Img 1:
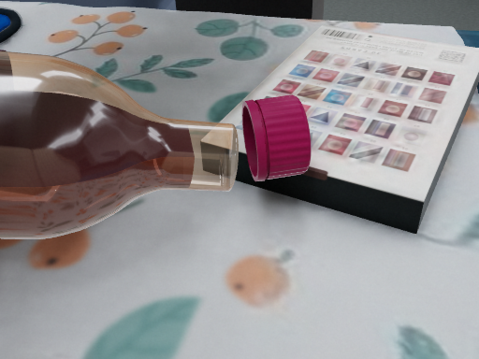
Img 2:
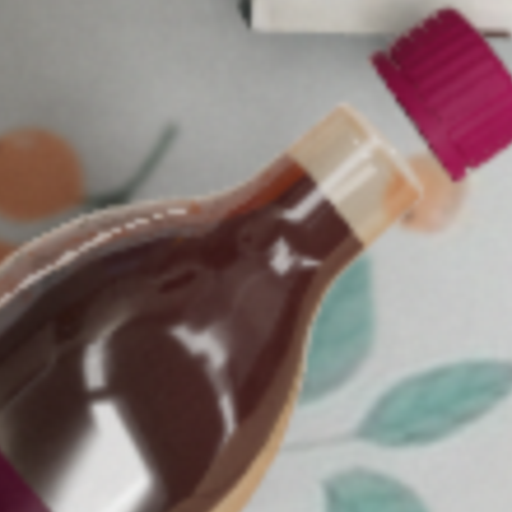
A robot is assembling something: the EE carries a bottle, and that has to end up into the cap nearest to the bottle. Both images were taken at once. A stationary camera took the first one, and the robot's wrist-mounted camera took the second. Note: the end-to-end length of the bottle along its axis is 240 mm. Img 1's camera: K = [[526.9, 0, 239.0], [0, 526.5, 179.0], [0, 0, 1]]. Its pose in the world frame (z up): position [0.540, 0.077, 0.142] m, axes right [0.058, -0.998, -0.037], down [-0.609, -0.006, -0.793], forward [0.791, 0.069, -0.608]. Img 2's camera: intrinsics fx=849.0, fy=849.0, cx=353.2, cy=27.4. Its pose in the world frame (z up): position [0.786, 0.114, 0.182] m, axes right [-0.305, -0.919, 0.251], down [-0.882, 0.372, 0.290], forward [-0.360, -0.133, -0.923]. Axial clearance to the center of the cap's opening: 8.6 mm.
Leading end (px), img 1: (230, 157)
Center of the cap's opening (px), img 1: (250, 141)
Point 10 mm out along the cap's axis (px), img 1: (224, 145)
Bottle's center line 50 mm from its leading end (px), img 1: (90, 149)
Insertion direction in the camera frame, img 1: [0.98, -0.16, 0.12]
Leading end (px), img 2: (381, 149)
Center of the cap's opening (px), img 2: (411, 119)
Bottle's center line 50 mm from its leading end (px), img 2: (191, 324)
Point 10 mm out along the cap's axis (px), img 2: (371, 148)
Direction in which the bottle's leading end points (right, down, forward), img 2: [0.73, -0.63, 0.25]
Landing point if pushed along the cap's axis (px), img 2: (415, 125)
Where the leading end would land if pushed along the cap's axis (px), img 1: (252, 154)
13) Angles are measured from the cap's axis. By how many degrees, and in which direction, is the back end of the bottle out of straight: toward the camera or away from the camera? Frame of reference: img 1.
8°, toward the camera
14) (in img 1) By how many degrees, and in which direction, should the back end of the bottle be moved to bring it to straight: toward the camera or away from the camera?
8°, away from the camera
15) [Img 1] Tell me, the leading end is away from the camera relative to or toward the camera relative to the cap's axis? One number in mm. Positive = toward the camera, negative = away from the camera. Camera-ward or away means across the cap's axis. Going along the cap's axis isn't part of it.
0.9
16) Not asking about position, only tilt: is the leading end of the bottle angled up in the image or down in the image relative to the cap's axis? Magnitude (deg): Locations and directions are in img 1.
Down, 12°
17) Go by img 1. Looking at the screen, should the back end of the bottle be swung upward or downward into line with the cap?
downward
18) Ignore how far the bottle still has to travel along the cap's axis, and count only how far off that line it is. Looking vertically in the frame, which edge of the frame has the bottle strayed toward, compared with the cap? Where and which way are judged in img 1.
The bottom edge
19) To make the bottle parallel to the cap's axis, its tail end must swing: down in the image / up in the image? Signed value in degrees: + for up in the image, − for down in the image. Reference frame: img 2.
7
